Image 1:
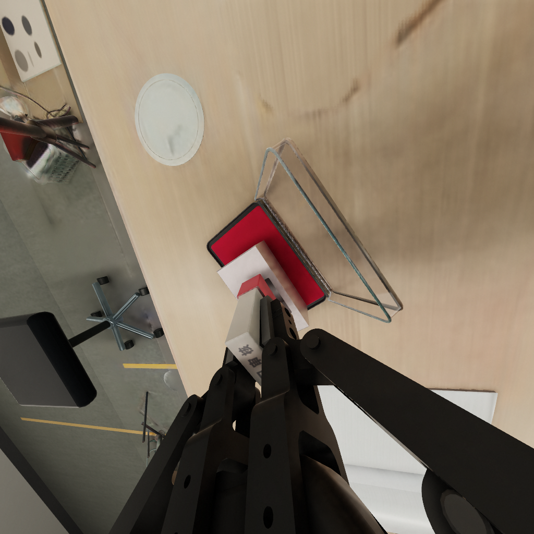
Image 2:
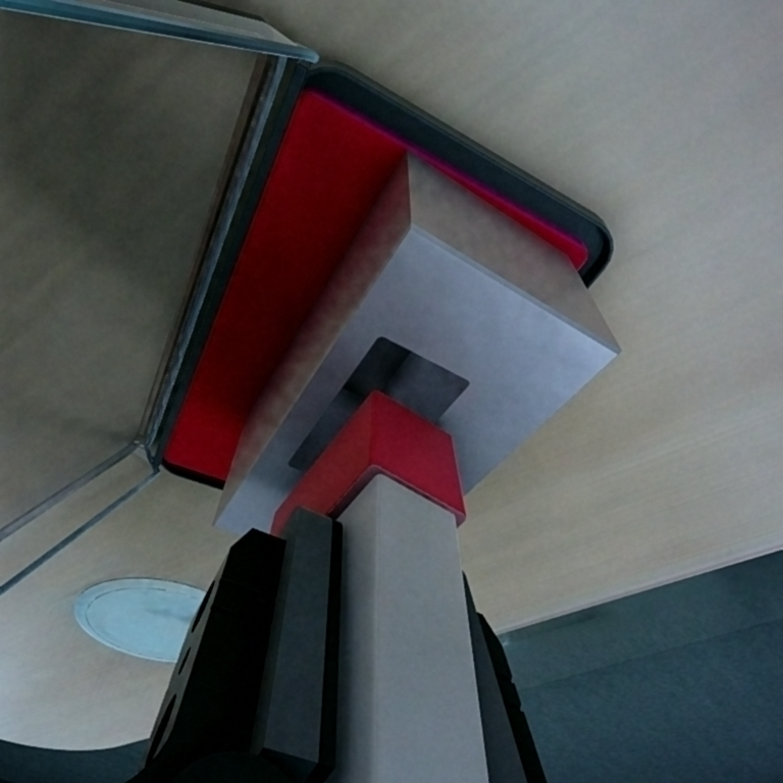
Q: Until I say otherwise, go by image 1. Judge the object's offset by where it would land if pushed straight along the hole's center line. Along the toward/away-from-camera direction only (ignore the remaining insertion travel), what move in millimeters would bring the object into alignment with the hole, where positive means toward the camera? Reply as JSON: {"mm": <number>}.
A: {"mm": -3.4}
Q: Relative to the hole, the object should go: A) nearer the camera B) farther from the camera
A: B
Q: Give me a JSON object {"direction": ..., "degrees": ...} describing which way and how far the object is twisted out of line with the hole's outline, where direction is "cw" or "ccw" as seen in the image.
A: {"direction": "cw", "degrees": 4.1}
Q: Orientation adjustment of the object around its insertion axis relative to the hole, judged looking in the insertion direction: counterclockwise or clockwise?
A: counterclockwise
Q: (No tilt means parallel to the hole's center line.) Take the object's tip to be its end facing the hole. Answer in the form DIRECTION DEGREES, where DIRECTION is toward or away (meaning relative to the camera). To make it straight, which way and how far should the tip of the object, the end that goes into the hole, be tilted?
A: away 1.7
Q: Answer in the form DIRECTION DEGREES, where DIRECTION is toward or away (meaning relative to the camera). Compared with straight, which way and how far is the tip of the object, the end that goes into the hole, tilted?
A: toward 1.7
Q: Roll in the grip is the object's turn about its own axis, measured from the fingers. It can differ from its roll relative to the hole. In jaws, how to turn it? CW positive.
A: -6.5°
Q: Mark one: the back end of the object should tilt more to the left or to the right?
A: left
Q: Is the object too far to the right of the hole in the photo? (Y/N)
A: N
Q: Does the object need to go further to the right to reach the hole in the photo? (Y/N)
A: Y
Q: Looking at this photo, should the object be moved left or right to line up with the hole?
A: It should be moved right.
